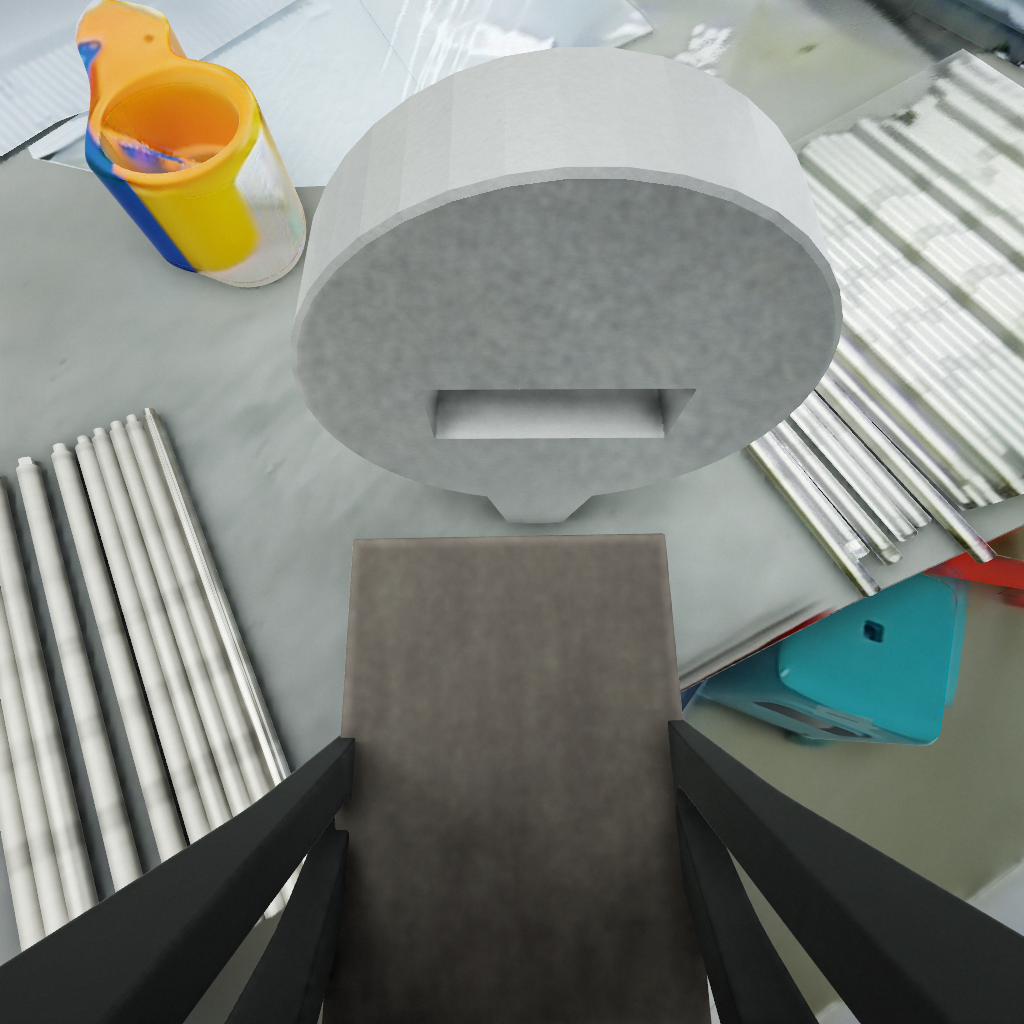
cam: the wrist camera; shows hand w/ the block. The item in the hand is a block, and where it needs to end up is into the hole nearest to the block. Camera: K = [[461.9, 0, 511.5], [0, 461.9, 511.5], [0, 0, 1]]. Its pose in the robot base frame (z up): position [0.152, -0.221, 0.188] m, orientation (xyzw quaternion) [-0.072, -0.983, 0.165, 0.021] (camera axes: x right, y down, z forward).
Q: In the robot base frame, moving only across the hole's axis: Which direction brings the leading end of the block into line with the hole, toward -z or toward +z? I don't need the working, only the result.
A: -z
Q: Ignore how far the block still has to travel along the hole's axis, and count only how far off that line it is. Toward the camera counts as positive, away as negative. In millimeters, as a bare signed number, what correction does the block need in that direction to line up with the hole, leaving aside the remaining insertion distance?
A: -2.6
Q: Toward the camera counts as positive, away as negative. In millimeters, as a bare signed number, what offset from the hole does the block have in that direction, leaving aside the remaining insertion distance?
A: 2.6
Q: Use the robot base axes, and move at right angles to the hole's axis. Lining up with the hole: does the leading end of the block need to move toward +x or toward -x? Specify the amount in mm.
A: 12.4 mm -x
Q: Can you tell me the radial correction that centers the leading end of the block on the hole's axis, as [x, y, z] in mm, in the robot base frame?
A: [-12.4, 1.8, -1.7]
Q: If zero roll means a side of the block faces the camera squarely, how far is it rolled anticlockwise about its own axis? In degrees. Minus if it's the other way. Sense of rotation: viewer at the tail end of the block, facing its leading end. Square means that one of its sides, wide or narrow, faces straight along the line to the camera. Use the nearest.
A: +1
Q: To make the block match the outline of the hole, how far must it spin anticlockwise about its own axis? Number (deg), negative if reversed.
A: -1
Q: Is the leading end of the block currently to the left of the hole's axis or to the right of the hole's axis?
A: Left
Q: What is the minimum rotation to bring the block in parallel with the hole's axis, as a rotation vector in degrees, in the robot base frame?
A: [6, -1, -1]
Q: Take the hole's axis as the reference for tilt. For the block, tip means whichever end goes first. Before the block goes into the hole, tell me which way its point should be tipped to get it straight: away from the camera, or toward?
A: Away
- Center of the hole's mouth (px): (553, 416)
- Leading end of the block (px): (509, 544)
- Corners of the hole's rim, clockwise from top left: (419, 389), (697, 388), (664, 437), (434, 438)
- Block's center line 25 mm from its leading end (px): (511, 650)
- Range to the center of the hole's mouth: 13.1 cm
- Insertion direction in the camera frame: [-0.01, -0.94, 0.33]
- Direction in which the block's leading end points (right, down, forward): [-0.02, -0.97, 0.23]
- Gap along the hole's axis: 37.1 mm
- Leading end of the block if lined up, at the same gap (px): (559, 546)
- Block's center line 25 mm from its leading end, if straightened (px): (510, 650)
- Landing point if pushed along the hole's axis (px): (508, 412)
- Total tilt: 6 deg
